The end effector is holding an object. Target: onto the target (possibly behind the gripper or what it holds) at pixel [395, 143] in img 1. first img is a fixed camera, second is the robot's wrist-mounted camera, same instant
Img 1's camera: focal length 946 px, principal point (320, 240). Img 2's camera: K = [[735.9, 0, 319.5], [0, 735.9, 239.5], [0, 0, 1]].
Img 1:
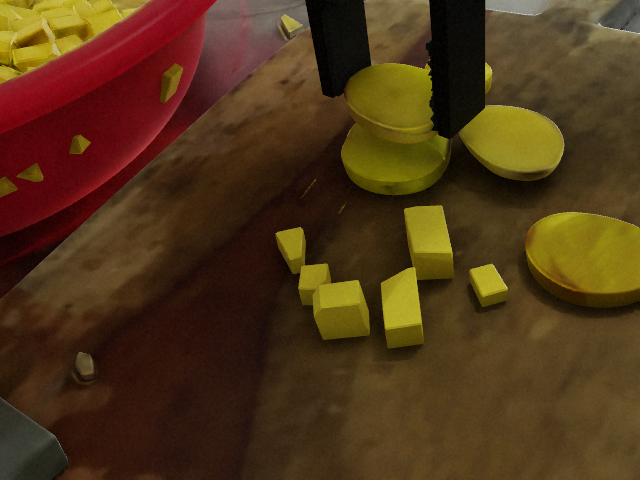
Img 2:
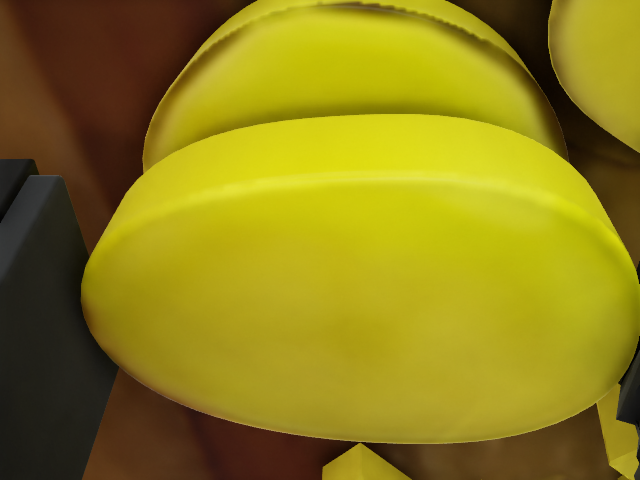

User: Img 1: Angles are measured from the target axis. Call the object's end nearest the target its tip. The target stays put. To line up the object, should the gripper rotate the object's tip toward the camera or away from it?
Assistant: Rotate the tip 3.6° toward the camera.

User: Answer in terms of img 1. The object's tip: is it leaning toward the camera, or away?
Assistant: away

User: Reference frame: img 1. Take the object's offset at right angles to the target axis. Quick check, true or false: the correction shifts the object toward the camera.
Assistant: True

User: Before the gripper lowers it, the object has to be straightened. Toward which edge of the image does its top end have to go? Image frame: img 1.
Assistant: Right

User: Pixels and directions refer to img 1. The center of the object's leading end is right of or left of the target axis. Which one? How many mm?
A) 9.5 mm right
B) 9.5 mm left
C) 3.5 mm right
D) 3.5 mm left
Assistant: C

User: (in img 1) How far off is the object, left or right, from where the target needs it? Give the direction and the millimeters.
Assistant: 3.5 mm right
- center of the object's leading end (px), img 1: (399, 110)
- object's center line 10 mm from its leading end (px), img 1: (396, 94)
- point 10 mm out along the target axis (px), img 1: (393, 126)
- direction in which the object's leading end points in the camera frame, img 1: [0.19, 0.68, 0.71]
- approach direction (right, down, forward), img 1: [0.14, 0.73, 0.67]
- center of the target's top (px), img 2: (360, 208)
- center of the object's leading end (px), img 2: (360, 262)
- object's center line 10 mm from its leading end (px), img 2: (360, 333)
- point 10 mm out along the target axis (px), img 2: (360, 259)
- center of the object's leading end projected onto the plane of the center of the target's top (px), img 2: (362, 177)
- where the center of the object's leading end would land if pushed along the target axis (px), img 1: (402, 137)
